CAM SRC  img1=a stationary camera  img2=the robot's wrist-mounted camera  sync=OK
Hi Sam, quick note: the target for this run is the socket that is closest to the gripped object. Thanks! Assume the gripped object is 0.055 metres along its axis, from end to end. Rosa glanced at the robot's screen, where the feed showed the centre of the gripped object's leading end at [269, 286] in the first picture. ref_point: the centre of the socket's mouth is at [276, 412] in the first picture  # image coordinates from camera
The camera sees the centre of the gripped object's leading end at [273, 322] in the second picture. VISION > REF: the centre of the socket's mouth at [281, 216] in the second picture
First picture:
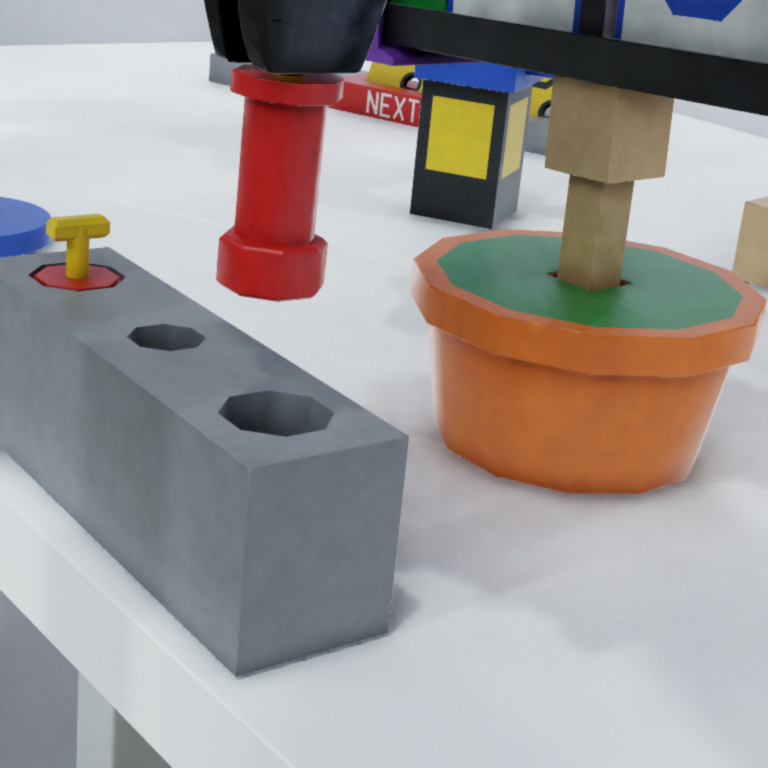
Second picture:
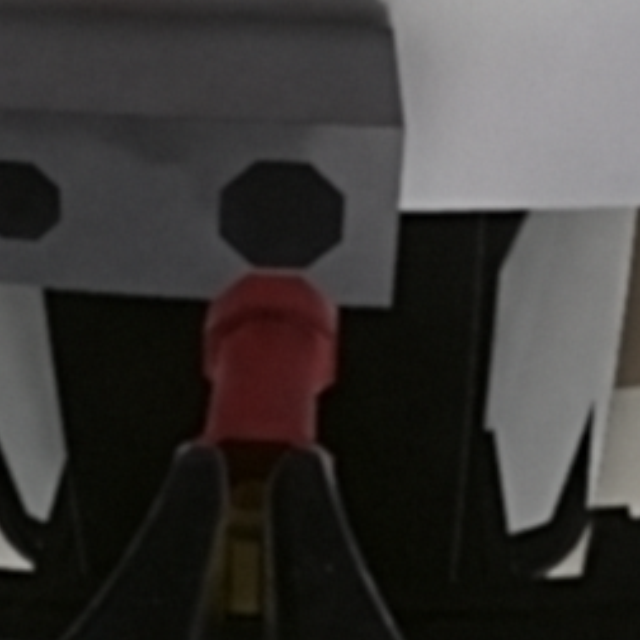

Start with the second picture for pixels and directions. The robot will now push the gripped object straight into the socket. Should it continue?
Not yet. Shift the gripped object 3.5 mm towards the camera. Then guide it straight in.
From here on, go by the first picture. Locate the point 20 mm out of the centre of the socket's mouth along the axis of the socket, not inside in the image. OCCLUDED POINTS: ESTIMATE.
[283, 316]
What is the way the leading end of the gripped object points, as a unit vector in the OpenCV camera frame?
[-0.11, 0.93, 0.34]
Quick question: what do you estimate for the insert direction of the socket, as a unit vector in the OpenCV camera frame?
[-0.09, 0.93, 0.36]
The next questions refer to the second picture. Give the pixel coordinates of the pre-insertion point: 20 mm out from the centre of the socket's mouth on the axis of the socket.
[275, 281]
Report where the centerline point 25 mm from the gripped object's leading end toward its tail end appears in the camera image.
[262, 423]
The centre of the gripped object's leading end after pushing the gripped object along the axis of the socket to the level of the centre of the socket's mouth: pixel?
[280, 234]
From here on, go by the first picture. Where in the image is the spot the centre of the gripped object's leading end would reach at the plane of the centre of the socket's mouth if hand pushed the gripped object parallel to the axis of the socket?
[261, 415]
